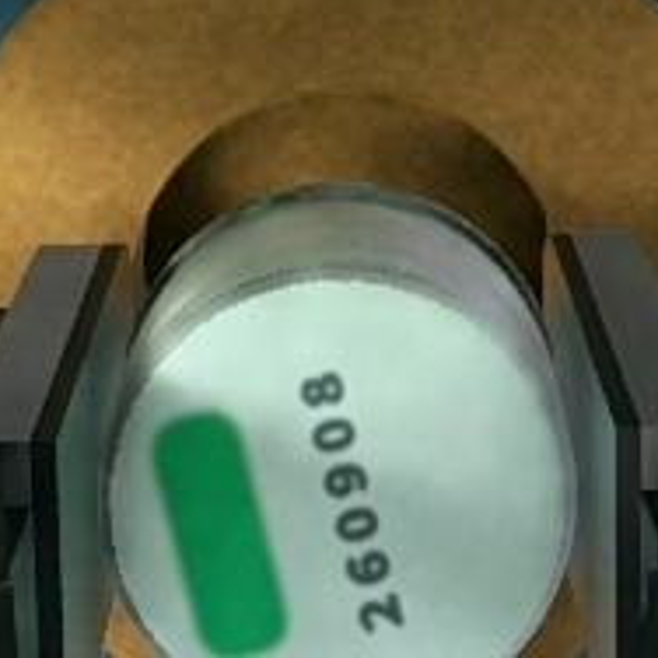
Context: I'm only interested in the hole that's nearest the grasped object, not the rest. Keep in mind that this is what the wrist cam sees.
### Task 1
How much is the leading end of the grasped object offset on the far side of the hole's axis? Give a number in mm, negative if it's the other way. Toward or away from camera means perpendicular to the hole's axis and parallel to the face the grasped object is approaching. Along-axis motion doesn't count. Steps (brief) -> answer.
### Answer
Leading end at (340, 396), hole at (346, 303)
Gap along the axis ≈ 13.2 mm
Pushed straight in, it lands at (341, 337)
Its miss has a component of 33.5 px away from the camera
Scale that way ≈ 11.71 px/mm
Offset = 33.5 / 11.71 = 2.9 mm
So: +2.9
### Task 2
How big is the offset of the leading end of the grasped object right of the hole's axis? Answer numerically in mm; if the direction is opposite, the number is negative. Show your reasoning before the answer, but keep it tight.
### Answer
Leading end at (340, 396), hole at (346, 303)
Gap along the axis ≈ 13.2 mm
Pushed straight in, it lands at (341, 337)
Its miss has a component of 4.0 px left
Scale that way ≈ 11.9 px/mm
Offset = 4.0 / 11.9 = 0.3 mm
So: -0.3
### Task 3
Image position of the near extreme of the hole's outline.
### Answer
(351, 87)
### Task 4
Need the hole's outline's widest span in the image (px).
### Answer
437 px
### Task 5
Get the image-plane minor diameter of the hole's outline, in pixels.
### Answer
427 px
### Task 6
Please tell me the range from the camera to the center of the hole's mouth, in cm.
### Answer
17.0 cm
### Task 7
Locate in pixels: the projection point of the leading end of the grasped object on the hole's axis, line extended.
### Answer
(345, 360)
